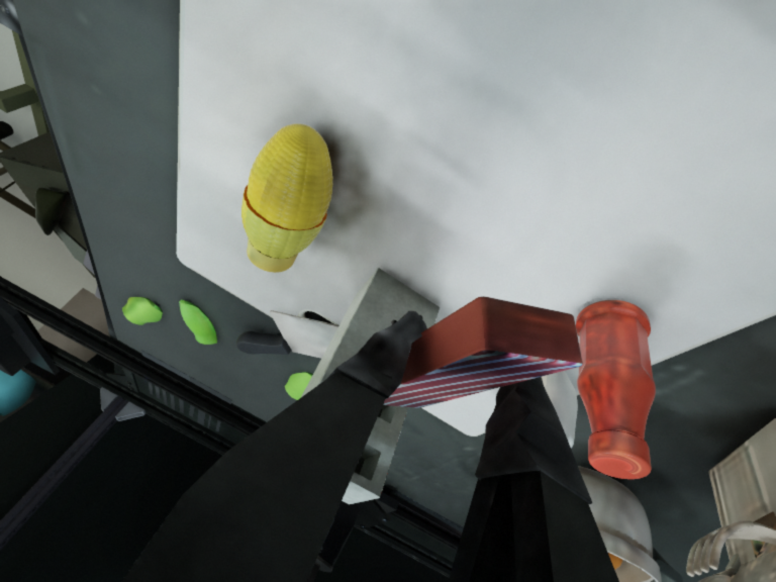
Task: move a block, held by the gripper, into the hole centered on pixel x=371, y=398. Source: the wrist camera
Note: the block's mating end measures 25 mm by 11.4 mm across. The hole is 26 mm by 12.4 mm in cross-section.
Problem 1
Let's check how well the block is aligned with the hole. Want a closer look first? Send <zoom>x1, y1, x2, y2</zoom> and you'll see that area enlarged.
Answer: <zoom>210, 170, 620, 580</zoom>
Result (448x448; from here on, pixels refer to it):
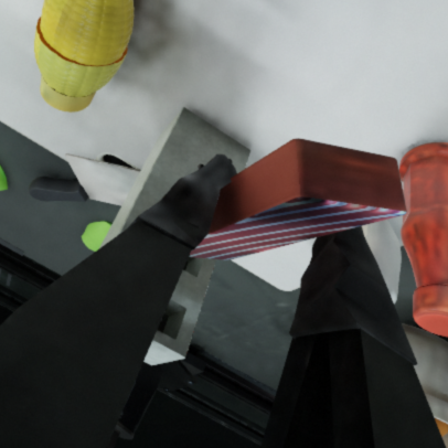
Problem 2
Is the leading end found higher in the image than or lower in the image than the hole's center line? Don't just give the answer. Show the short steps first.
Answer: Leading end at (196, 240), hole at (176, 249)
Gap along the axis ≈ 36.0 mm
Pushed straight in, it lands at (155, 267)
Its miss has a component of 21.3 px toward the bottom of the picture
Scale that way ≈ 2.43 px/mm
Offset = 21.3 / 2.43 = 8.8 mm
Answer: Lower
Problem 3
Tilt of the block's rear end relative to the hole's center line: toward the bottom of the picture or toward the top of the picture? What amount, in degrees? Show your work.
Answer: Leading end at (196, 240)
50 mm back along its center line: (277, 207)
If it were straight, that would be at (288, 179)
The difference has a component of 29.9 px toward the bottom of the picture
At about 3.79 px/mm, that's 29.9 / 3.79 = 7.9 mm
Its rear end leans asin(7.9 / 50) = 9° that way, so its leading end points toward the top of the picture
Answer: Down, 9°
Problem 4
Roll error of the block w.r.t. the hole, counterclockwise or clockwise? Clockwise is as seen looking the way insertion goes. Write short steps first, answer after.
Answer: Across its leading end, its midline runs from (196, 257) to (196, 223)
Matched to the hole, that would run from (189, 256) to (202, 225)
So it's rolled about 24° counterclockwise
Answer: Counterclockwise
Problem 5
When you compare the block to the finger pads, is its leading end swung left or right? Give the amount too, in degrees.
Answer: Left, 6°
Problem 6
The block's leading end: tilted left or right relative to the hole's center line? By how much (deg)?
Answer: Right, 5°
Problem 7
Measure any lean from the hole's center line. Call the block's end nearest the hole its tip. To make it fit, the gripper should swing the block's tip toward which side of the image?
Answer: Left
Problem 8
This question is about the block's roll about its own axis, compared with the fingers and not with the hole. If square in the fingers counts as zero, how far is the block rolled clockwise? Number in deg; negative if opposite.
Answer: -24
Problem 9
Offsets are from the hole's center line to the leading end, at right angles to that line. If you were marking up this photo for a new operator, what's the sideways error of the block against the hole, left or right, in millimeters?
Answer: Left, 9.1 mm
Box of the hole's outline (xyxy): [144, 222, 206, 277]
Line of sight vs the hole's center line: 30°
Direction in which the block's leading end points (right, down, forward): [-0.38, 0.38, 0.85]
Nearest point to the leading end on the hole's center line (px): (218, 220)
